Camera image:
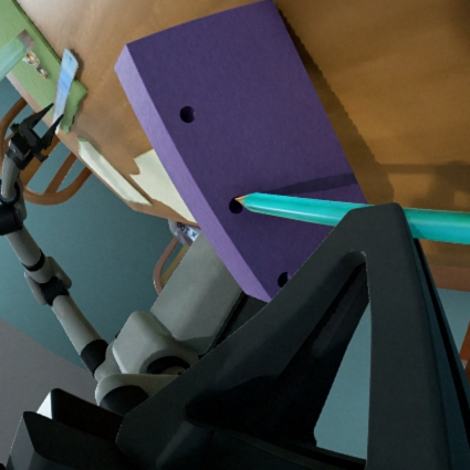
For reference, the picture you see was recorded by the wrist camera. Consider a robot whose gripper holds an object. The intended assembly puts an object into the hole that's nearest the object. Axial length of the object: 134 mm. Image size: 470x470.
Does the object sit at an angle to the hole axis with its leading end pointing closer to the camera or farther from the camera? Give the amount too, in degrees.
2.4 degrees closer
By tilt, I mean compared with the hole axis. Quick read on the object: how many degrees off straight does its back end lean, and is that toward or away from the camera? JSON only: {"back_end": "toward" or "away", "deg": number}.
{"back_end": "away", "deg": 2.4}
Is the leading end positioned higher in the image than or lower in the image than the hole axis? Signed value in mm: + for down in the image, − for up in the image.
-2.5
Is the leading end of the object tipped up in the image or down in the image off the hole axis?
Up
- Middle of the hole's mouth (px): (237, 204)
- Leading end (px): (235, 199)
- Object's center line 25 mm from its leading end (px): (271, 204)
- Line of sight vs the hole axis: 28.8 degrees
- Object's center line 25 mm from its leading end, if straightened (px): (269, 198)
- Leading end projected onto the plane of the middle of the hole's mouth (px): (234, 199)
